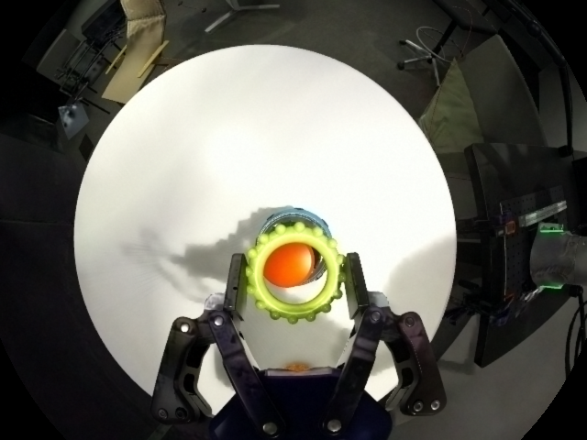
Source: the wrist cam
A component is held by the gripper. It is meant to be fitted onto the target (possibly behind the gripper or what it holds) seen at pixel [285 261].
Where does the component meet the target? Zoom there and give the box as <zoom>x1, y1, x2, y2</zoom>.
<zoom>220, 170, 390, 340</zoom>
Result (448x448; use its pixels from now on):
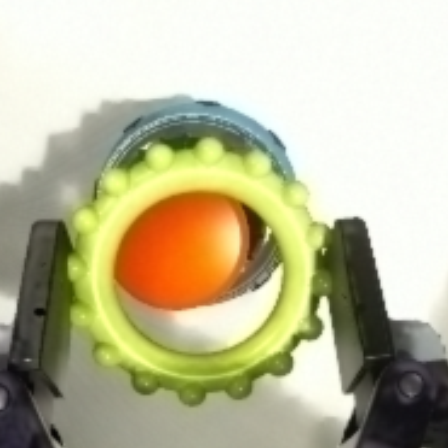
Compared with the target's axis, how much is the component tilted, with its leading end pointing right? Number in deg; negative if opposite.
-5
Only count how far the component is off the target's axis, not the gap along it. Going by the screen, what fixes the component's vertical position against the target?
Bring it higher
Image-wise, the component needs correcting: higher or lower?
Higher
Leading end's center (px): (198, 269)
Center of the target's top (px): (172, 240)
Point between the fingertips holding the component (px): (198, 219)
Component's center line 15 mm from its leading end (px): (200, 281)
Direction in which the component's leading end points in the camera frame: [-0.03, 0.06, 1.00]
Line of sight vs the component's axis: 11°
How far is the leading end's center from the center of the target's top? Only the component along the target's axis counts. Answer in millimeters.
Hard to tell from nearly end-on: about 0 to 16 mm. A side view would help.
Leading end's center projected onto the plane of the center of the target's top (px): (198, 267)
